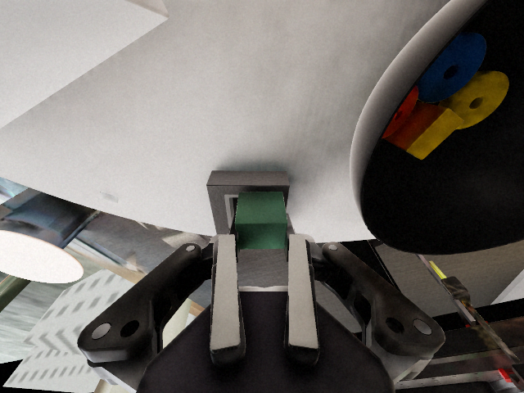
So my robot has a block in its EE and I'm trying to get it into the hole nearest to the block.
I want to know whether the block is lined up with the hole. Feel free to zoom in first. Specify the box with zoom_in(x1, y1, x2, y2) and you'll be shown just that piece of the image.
zoom_in(200, 160, 330, 290)
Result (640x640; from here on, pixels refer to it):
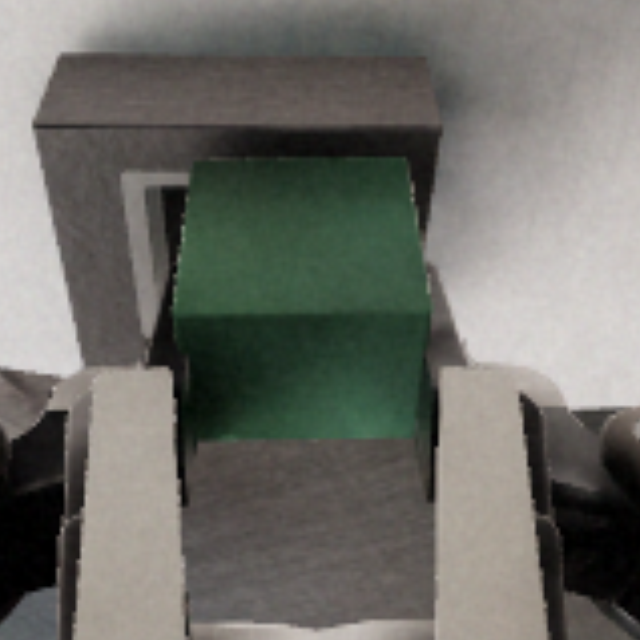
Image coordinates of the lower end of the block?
(300, 222)
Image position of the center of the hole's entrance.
(264, 261)
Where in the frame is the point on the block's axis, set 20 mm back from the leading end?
(301, 304)
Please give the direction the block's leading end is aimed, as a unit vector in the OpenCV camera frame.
[-0.02, -0.64, 0.77]
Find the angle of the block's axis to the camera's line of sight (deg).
42
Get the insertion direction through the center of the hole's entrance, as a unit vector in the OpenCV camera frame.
[-0.02, -0.62, 0.78]
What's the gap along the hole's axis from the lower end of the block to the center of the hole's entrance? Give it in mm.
1 mm
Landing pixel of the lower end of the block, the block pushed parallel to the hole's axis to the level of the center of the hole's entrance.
(300, 219)
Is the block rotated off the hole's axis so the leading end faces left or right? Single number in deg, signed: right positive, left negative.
0
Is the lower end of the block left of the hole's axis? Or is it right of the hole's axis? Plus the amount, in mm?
7 mm right
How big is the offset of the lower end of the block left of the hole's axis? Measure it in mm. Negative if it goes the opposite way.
-7
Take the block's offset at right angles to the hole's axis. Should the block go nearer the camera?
No
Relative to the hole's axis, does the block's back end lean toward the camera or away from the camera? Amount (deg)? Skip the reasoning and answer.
1° away
